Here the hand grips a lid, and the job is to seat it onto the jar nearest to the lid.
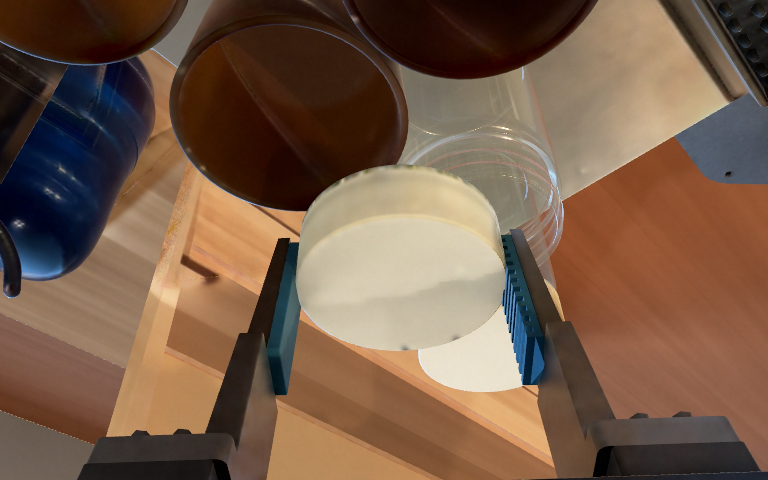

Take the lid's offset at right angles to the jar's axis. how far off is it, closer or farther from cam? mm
closer, 16.3 mm
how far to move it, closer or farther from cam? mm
farther, 16.3 mm
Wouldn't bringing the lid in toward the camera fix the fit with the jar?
No
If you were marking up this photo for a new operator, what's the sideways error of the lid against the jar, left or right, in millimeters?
Left, 25.8 mm
